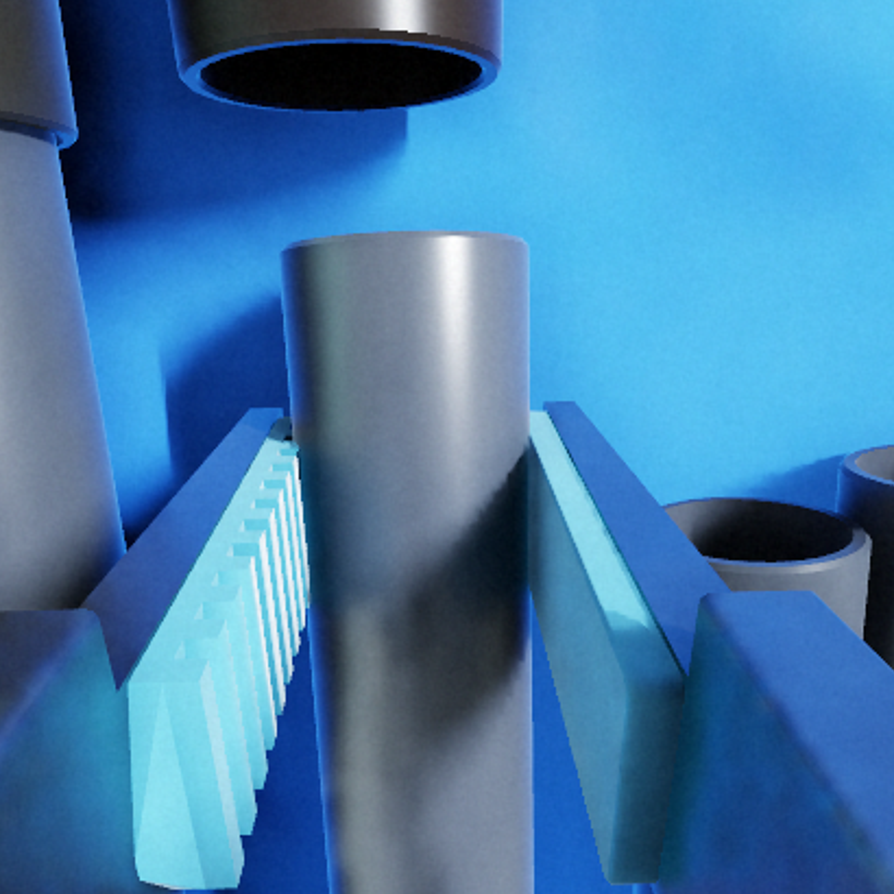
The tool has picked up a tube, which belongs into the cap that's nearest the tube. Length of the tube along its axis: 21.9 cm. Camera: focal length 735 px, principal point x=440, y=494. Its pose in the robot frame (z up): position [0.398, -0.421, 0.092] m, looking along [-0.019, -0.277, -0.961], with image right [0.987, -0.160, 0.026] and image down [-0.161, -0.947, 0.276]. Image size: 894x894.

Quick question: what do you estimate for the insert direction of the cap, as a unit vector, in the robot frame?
[0.12, 0.99, 0.01]
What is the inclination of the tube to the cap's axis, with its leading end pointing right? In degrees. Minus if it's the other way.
1
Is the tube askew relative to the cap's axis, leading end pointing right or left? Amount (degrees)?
Right, 1°
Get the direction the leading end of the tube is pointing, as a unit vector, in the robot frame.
[0.13, 0.99, -0.06]
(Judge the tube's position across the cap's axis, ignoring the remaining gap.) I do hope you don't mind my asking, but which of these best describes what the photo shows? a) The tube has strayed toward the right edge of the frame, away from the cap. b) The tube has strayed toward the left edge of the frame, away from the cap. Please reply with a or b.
a
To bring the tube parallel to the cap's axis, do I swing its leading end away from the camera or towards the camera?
Towards
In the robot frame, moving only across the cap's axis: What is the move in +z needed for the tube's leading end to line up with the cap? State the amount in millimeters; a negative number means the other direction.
2.1
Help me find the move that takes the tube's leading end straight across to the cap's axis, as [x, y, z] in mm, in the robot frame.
[-4.7, 0.6, 2.1]
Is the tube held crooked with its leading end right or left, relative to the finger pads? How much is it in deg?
Left, 1°
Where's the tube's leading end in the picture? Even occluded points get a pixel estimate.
x=404, y=246
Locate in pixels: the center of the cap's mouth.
x=344, y=80
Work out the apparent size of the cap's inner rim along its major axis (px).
283 px
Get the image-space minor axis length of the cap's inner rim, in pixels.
71 px
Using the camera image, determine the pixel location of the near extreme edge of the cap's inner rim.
x=335, y=36
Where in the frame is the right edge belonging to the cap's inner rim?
x=482, y=76
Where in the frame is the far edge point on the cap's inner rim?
x=349, y=110
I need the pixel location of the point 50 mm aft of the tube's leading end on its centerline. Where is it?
x=423, y=697
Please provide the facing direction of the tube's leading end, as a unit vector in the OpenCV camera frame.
[-0.03, -0.97, -0.22]
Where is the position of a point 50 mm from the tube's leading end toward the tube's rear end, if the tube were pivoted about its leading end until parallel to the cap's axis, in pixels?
x=425, y=682
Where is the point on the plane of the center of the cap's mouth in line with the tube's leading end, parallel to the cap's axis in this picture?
x=395, y=83
